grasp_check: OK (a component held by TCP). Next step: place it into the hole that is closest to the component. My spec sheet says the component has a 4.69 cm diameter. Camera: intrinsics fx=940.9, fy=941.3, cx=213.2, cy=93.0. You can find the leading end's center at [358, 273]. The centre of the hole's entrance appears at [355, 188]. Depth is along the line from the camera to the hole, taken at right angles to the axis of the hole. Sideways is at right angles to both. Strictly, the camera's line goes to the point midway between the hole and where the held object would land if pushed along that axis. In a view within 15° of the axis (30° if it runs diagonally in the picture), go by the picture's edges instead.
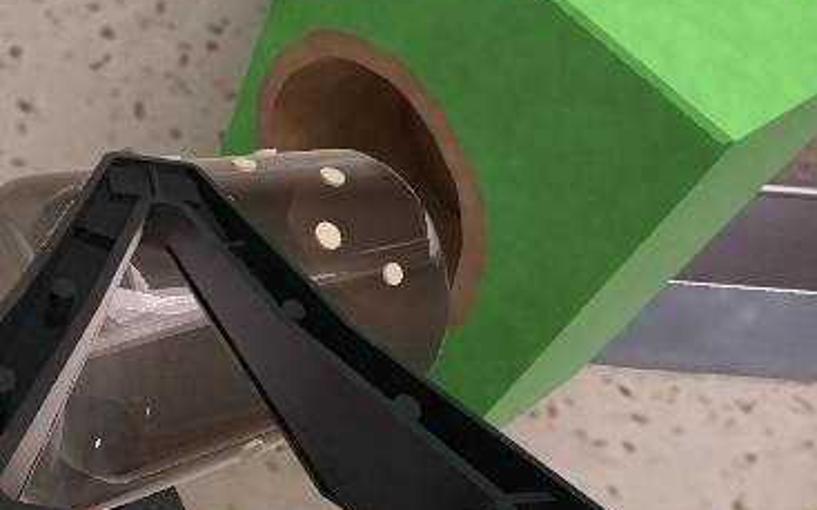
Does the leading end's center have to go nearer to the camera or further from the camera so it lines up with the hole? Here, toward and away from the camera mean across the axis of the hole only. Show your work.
Leading end at [358, 273], hole at [355, 188]
Gap along the axis ≈ 10.5 mm
Pushed straight in, it lands at [401, 251]
Its miss has a component of 13.2 px nearer to the camera
Scale that way ≈ 3.42 px/mm
Offset = 13.2 / 3.42 = 3.9 mm
=> further

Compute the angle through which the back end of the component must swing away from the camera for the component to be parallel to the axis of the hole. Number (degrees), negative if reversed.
+5

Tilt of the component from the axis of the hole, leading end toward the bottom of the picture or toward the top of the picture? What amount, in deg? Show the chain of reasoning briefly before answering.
Leading end at [358, 273]
30 mm back along its center line: [213, 304]
If it were straight, that would be at [218, 345]
The difference has a component of 39.4 px toward the top of the picture
At about 6.62 px/mm, that's 39.4 / 6.62 = 6.0 mm
Its back end leans asin(6.0 / 30) = 12° that way, so its leading end points toward the bottom of the picture
=> down, 12 deg

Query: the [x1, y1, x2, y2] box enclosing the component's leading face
[282, 150, 453, 399]

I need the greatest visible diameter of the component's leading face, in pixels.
255 px

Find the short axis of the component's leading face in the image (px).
163 px

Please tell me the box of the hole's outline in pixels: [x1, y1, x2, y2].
[269, 55, 462, 316]

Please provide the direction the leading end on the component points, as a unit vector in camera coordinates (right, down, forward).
[0.83, -0.06, 0.55]

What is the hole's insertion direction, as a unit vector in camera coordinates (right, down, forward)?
[0.81, -0.27, 0.53]

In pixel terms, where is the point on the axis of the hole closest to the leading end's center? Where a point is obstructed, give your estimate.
[312, 207]
